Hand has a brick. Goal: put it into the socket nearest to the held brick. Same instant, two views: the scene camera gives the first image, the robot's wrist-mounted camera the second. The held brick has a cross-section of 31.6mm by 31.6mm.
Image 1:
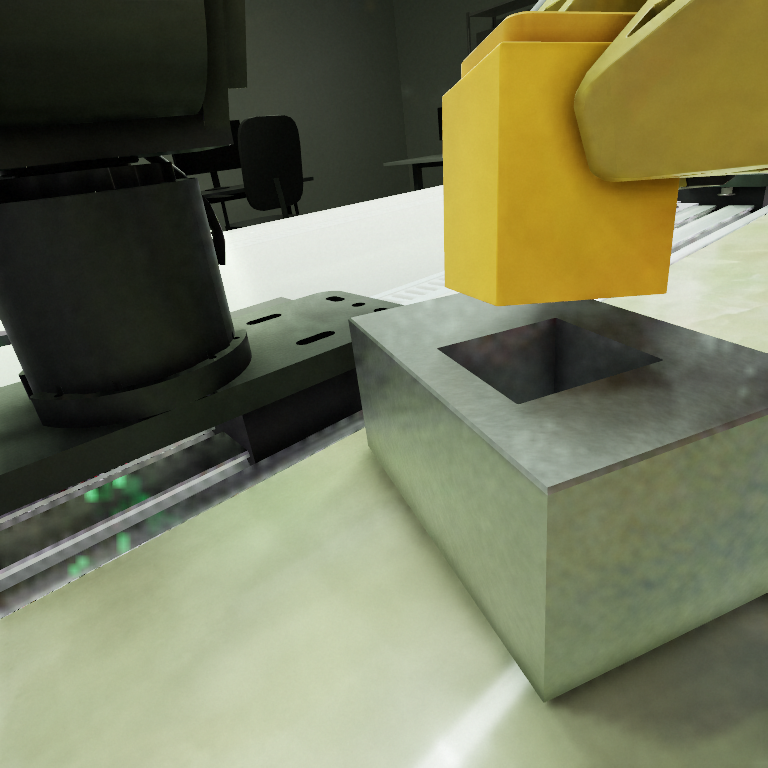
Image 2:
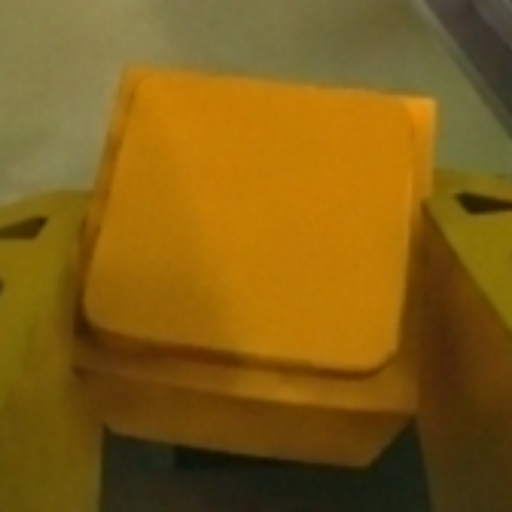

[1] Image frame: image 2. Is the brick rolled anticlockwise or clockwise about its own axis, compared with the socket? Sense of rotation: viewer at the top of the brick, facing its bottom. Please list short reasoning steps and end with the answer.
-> Across its bottom, its midline runs from [136, 317] to [380, 348]
Matched to the socket, that would run from [133, 337] to [380, 328]
So it's rolled about 10° clockwise
=> clockwise
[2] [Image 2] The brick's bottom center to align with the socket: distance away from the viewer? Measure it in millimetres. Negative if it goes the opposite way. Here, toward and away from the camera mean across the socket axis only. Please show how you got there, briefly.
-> Image 2: bottom at [257, 336], socket at [256, 359]
Image 1: bottom at [542, 290], socket at [539, 353]
Let g be the gap along the axis, d the offset away from image 2's camera, and s the offset to the right in image 2
s ≈ 1.1 mm
In image 2 it looks 2.8 mm out along the axis: 0.36 g + 0.93 d - 0.01 s = 2.8
In image 1 it looks 12.7 mm out along the axis: 0.92 g - 0.3 d + 0.24 s = 12.7
Solving: g = 12.9 mm, d = -2.0 mm
=> 2.0
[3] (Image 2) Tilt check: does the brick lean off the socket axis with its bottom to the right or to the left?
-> left
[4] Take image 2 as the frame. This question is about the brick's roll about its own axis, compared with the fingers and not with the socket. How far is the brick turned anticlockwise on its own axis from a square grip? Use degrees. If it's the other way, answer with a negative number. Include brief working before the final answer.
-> Across its bottom, its midline runs from [136, 317] to [380, 348]
Square in the fingers, that would run from [133, 340] to [380, 326]
So it's rolled about 11° clockwise
=> -11
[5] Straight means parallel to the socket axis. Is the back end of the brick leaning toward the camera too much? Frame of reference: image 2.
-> Yes
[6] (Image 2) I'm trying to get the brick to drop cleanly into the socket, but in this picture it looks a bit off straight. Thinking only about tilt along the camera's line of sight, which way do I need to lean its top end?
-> Away from the camera
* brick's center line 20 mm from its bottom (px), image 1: [546, 183]
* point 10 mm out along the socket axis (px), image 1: [540, 307]
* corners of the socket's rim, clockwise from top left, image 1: [436, 348], [555, 317], [664, 360], [517, 404]
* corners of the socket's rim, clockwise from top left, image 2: [147, 266], [361, 249], [381, 456], [139, 469]
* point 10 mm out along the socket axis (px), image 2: [247, 334]
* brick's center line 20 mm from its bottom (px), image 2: [257, 289]
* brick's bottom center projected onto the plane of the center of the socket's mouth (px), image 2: [267, 368]
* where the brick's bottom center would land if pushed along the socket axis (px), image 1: [541, 349]
